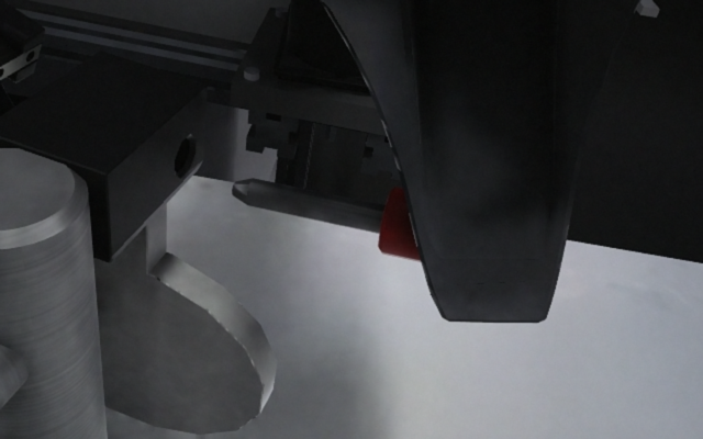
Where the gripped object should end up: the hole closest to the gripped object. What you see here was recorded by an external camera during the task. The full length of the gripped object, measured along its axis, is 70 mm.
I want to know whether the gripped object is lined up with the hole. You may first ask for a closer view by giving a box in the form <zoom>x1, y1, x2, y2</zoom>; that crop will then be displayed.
<zoom>140, 30, 410, 300</zoom>
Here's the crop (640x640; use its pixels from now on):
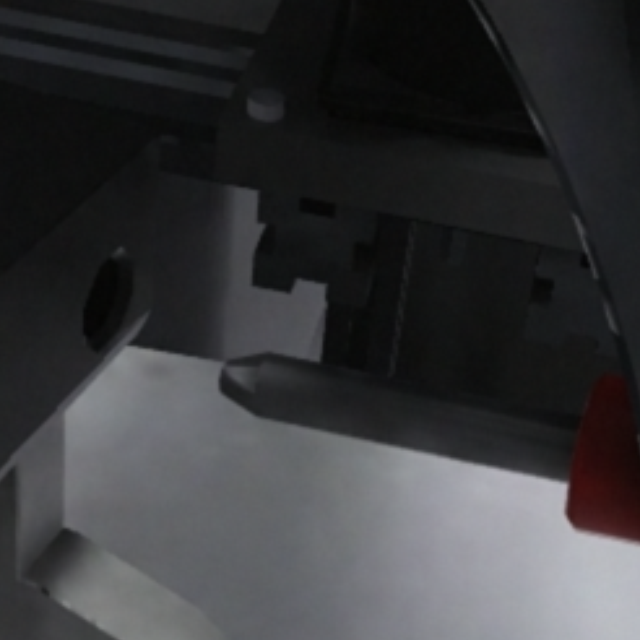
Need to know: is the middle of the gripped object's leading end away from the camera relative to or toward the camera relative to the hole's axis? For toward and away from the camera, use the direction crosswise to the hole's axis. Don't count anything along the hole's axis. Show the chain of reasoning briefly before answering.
Leading end at [223, 377], hole at [105, 299]
Gap along the axis ≈ 9.5 mm
Pushed straight in, it lands at [131, 345]
Its miss has a component of 39.3 px away from the camera
Scale that way ≈ 4.15 px/mm
Offset = 39.3 / 4.15 = 9.5 mm
Answer: away
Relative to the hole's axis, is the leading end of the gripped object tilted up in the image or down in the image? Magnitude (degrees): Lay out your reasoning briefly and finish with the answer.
Leading end at [223, 377]
30 mm back along its center line: [536, 442]
If it were straight, that would be at [525, 480]
The difference has a component of 39.2 px up in the image
At about 11.02 px/mm, that's 39.2 / 11.02 = 3.6 mm
Its back end leans asin(3.6 / 30) = 7° that way, so its leading end points down in the image
Answer: down, 7 degrees
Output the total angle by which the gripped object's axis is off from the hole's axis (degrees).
7 degrees
